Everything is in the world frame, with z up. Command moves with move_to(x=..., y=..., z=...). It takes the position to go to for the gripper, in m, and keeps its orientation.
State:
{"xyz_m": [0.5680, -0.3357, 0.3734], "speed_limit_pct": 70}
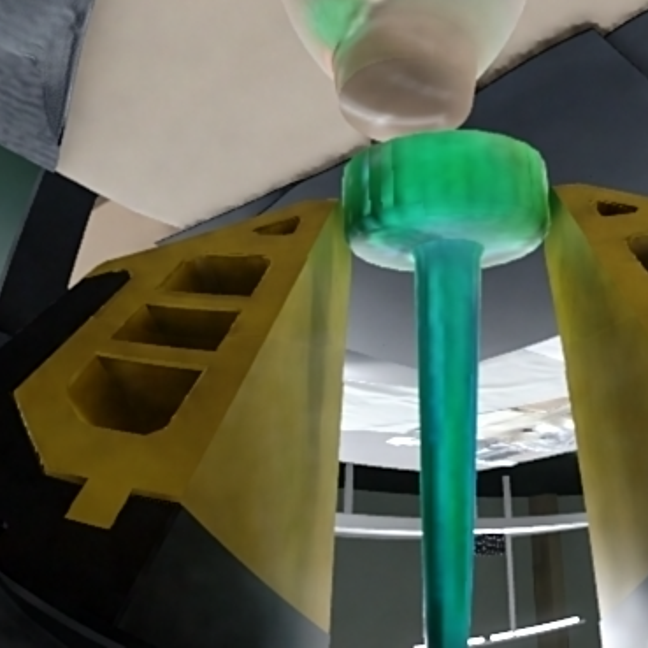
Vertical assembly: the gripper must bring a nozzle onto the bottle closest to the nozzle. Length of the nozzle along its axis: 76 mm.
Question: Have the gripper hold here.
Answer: move_to(x=0.5680, y=-0.3357, z=0.3734)

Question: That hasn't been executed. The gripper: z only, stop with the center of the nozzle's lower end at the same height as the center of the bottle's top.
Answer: move_to(x=0.5680, y=-0.3357, z=0.3566)
